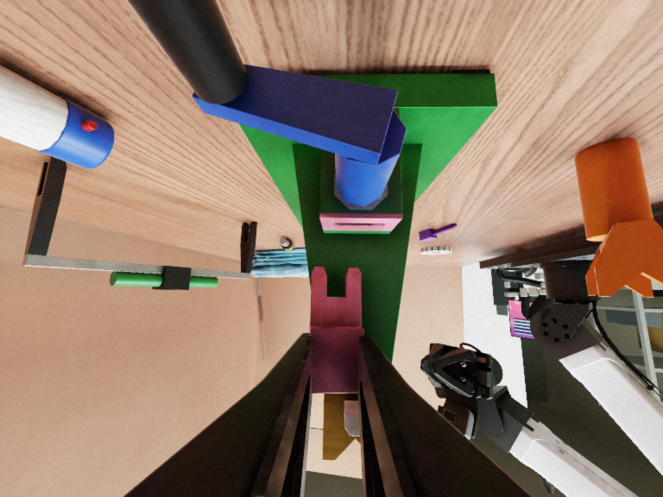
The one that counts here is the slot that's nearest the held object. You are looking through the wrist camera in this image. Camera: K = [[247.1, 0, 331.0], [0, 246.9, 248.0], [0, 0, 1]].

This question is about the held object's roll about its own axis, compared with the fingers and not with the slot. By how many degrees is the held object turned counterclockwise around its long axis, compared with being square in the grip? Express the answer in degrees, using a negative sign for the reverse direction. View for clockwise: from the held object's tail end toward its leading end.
-7

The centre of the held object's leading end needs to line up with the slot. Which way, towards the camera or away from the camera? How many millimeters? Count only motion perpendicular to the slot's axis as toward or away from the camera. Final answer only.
1.1 mm away

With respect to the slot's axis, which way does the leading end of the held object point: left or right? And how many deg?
0°

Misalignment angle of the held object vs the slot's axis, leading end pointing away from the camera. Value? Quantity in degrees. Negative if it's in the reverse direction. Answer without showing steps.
0

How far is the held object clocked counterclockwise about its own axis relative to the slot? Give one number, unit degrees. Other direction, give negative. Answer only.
-8

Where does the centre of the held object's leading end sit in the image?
[336, 267]

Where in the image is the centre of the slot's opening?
[358, 225]

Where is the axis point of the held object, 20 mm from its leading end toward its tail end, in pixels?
[335, 318]

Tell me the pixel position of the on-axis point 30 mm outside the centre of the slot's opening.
[358, 297]

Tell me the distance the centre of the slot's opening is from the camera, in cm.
10.6 cm

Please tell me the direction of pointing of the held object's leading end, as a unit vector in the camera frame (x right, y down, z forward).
[0.02, -0.98, 0.17]

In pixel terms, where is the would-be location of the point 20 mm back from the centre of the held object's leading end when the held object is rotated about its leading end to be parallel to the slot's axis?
[335, 318]

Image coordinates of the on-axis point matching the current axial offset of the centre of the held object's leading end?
[358, 268]

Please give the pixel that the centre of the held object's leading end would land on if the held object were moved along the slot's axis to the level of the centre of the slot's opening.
[337, 224]
